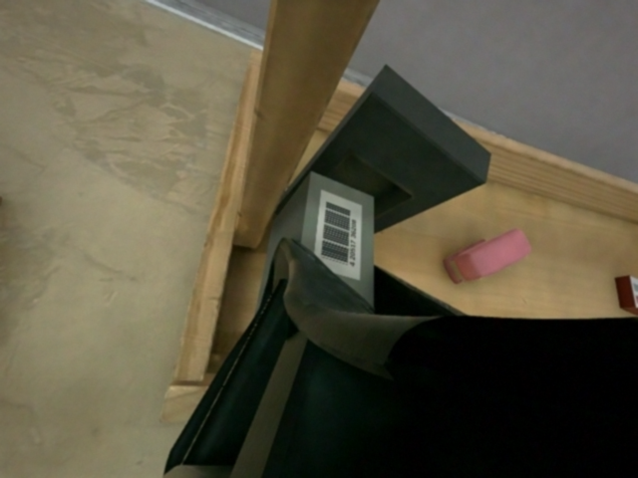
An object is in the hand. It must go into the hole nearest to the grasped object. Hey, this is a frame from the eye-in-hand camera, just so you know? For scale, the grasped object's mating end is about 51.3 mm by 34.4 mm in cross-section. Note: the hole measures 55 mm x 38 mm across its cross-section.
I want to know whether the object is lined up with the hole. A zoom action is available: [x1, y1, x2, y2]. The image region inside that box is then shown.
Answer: [230, 80, 470, 320]
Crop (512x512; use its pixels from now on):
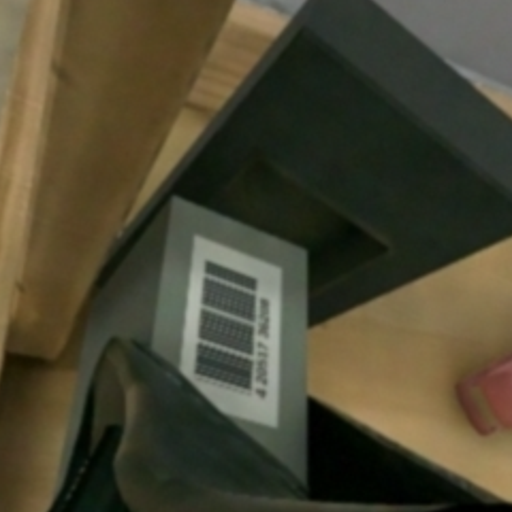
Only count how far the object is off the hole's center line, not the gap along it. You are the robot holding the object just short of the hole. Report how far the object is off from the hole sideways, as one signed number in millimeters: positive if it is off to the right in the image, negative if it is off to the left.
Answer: -13.8 mm
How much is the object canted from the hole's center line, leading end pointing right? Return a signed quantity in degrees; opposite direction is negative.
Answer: -16
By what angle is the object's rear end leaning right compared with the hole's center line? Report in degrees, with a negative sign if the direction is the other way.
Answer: 16
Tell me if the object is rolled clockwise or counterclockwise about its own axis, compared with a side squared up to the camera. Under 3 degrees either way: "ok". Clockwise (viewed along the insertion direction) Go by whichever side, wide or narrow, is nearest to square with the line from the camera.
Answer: Clockwise
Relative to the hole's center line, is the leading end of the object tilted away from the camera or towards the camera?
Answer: Away
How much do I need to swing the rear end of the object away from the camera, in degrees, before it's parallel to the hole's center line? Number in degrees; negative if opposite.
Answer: 7
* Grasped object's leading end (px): [189, 278]
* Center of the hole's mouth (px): [262, 250]
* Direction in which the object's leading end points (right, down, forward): [0.09, -0.86, 0.50]
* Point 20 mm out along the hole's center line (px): [235, 311]
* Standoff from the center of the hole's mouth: 16.4 mm
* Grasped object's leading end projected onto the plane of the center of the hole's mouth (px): [213, 229]
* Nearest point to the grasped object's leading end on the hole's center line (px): [240, 300]
